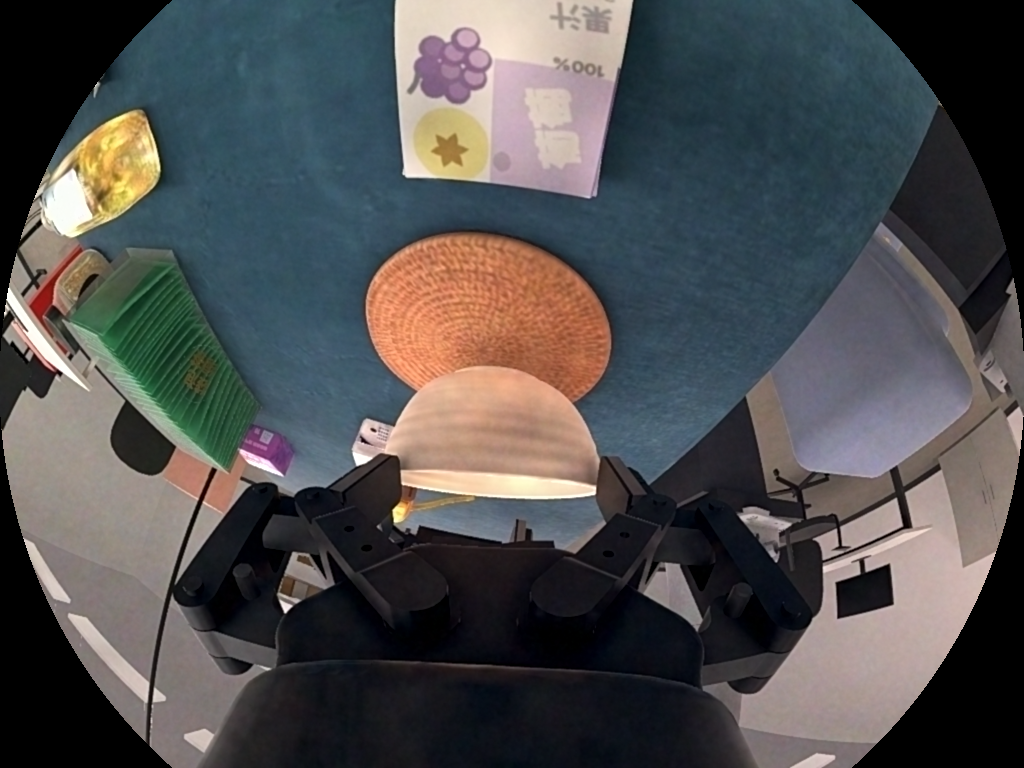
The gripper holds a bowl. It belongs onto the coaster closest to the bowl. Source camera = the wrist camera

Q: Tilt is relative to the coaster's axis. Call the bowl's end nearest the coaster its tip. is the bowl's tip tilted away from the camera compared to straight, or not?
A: no
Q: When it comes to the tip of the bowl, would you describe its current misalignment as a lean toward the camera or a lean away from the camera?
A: Toward
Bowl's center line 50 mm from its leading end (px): [487, 474]
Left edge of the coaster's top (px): [364, 323]
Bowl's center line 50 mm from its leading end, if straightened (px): [477, 467]
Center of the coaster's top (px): [481, 350]
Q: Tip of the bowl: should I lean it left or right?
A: Right.
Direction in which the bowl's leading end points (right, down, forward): [0.07, -0.92, 0.39]
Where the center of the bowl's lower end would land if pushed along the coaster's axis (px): [502, 351]
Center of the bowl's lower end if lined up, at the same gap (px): [472, 384]
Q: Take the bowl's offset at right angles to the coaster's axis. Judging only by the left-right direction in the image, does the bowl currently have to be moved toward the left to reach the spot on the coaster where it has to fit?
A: Yes
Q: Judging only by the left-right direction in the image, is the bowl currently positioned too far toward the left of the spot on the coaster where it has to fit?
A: No
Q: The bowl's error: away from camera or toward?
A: Toward the camera.
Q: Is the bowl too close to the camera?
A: Yes.
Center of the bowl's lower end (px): [495, 385]
